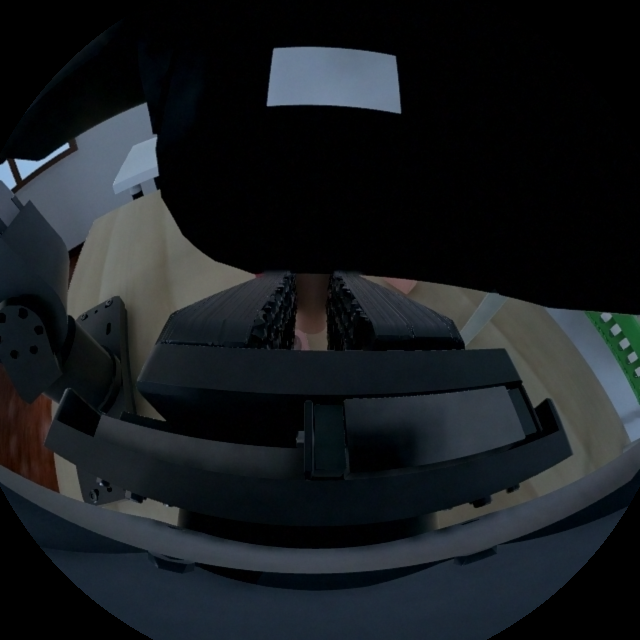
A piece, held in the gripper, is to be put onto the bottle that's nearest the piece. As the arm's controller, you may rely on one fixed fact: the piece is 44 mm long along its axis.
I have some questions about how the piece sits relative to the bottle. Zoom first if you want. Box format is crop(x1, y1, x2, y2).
crop(240, 250, 370, 380)
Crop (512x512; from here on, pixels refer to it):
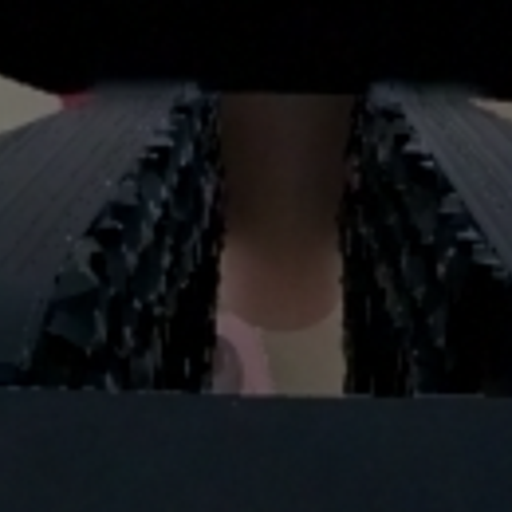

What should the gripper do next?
Shift the piece 11.1 mm left and 1.2 mm to the far side. Then push it straight on.
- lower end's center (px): (281, 278)
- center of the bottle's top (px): (206, 359)
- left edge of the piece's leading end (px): (217, 280)
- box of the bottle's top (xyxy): [173, 332, 239, 388]
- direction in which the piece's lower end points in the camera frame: [-0.04, 0.58, 0.81]
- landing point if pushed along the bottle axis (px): (278, 364)
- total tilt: 1.2°
